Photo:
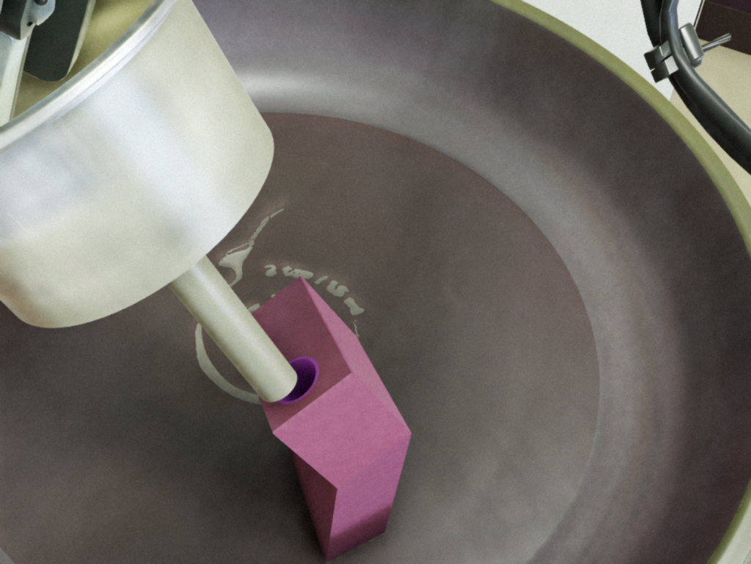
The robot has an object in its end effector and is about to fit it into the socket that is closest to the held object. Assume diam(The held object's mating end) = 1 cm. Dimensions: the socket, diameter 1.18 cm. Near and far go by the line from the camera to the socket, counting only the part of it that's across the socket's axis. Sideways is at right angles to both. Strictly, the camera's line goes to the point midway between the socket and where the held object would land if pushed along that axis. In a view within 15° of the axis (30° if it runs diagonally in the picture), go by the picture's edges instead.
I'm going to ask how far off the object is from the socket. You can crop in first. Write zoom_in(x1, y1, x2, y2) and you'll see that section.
zoom_in(160, 250, 380, 470)
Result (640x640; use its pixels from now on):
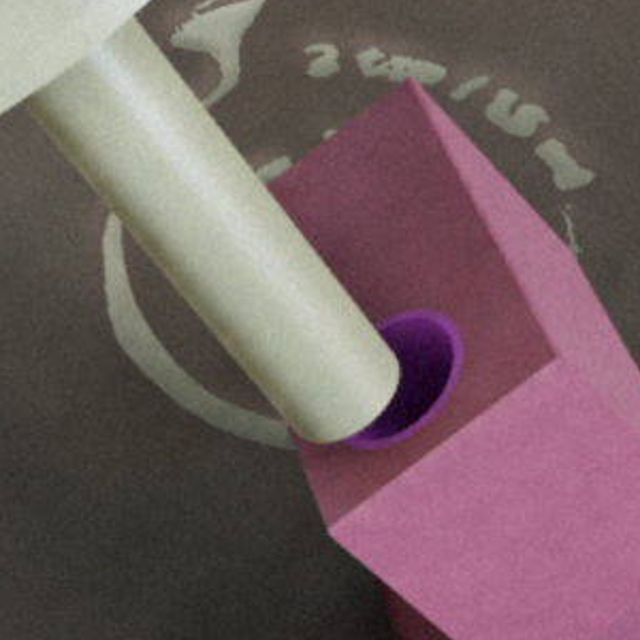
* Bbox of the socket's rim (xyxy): [334, 317, 453, 440]
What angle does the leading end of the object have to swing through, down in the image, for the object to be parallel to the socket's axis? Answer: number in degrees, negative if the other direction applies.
-7
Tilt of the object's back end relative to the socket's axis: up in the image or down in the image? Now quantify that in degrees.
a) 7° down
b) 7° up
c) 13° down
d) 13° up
b
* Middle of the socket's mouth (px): [393, 378]
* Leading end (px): [344, 392]
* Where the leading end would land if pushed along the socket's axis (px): [378, 423]
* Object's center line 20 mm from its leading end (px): [216, 232]
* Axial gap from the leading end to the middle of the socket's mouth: 5 mm
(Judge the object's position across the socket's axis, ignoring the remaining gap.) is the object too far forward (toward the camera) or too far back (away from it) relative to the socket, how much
too far forward, 2 mm
